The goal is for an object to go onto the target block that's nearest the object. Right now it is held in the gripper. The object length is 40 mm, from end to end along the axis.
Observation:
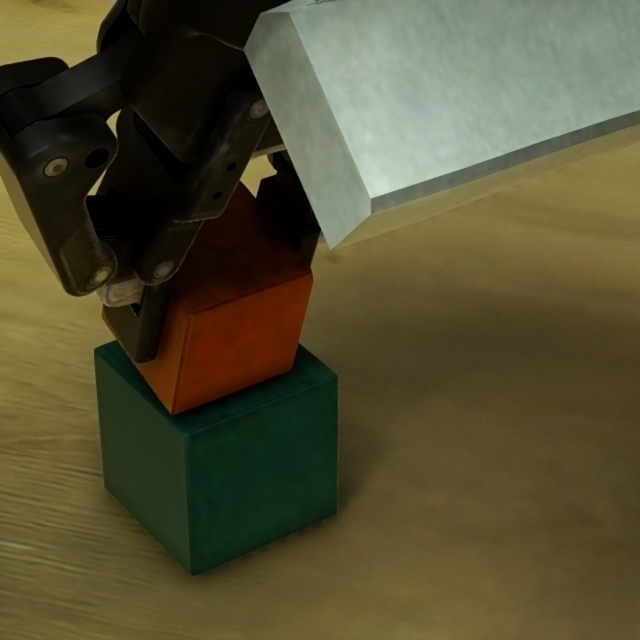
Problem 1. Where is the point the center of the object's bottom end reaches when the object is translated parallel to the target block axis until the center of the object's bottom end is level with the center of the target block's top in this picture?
[196, 366]

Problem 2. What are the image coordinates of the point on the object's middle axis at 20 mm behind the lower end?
[205, 294]

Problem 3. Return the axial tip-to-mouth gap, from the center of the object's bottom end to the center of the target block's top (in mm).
8

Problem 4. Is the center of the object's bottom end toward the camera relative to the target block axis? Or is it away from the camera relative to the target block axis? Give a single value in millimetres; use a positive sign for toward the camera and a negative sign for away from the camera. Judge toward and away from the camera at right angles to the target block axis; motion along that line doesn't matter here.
3

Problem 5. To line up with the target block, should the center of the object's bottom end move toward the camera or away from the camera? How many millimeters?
3 mm away

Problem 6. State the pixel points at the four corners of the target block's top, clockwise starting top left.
[91, 347], [241, 292], [340, 372], [184, 434]

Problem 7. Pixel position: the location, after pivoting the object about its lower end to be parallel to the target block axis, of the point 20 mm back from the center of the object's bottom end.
[193, 282]

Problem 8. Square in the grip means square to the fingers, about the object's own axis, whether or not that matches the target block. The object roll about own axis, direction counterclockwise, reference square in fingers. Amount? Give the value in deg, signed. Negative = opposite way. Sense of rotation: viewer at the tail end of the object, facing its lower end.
1

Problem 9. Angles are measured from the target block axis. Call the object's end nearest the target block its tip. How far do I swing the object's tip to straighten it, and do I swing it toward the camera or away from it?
15°, toward the camera

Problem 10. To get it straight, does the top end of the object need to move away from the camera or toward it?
Away

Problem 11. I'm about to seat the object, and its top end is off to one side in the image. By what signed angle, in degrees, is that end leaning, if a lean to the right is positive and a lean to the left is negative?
9°

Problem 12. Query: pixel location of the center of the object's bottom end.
[196, 344]

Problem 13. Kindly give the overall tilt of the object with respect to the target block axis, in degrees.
17
